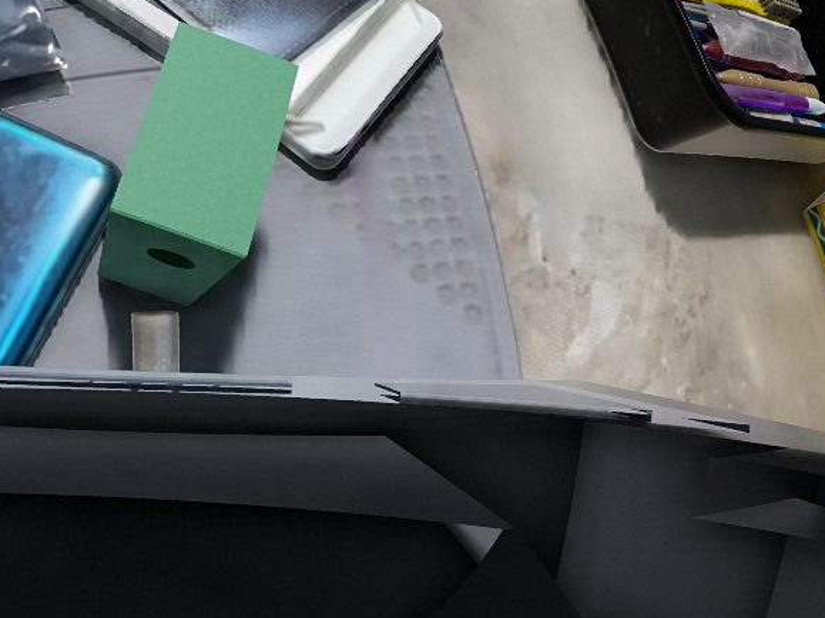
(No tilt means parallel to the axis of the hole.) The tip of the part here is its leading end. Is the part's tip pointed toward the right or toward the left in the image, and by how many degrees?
Toward the left, 20°

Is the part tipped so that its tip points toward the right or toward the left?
Its tip points toward the left.

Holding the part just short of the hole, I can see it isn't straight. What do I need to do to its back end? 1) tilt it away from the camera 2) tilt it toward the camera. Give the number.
2
